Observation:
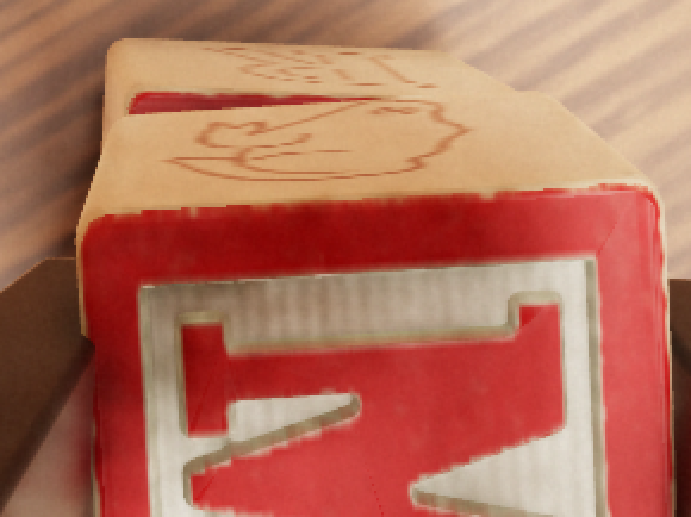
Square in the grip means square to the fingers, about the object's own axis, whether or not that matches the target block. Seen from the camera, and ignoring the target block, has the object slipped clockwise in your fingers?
No
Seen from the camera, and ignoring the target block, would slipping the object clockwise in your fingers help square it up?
Yes
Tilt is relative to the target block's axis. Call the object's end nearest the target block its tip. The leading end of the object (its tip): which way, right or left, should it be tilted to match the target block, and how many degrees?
Left, 5.7°
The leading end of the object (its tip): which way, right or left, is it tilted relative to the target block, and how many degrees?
Right, 5.7°
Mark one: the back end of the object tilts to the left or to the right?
left
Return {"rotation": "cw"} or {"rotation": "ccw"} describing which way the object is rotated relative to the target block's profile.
{"rotation": "ccw"}
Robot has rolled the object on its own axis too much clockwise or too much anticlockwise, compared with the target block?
anticlockwise
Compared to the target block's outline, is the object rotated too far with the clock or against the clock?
against
